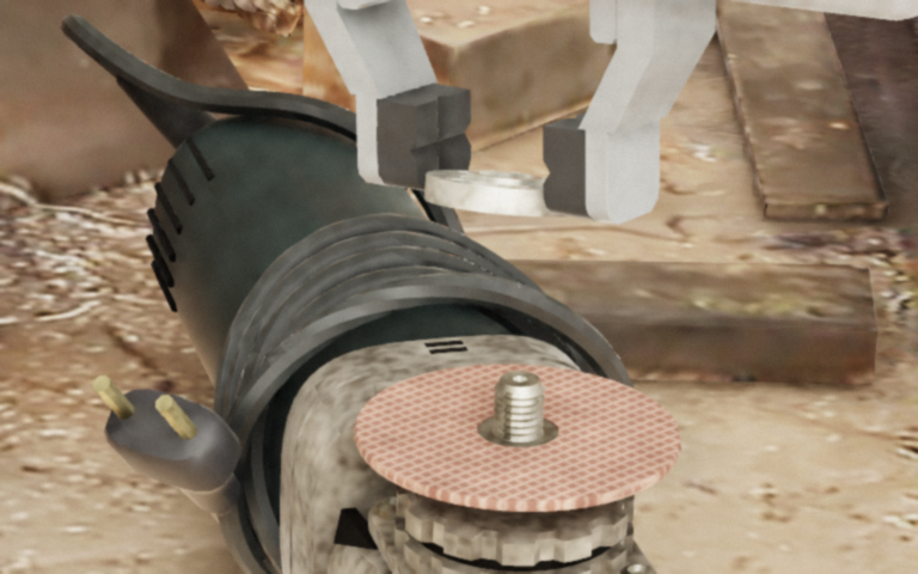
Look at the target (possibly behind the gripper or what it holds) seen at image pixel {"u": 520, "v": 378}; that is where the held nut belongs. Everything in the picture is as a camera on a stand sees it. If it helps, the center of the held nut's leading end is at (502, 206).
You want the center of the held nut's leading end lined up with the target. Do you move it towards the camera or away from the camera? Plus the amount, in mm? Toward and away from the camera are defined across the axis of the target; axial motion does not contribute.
0.6 mm towards

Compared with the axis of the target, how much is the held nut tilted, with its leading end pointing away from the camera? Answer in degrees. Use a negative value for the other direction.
-15
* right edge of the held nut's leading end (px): (581, 213)
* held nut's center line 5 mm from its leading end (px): (504, 180)
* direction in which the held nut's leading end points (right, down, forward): [-0.09, 0.99, 0.13]
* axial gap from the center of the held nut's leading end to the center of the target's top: 35.5 mm
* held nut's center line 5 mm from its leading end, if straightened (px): (503, 181)
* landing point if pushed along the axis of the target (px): (496, 376)
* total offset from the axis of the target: 4.7 mm
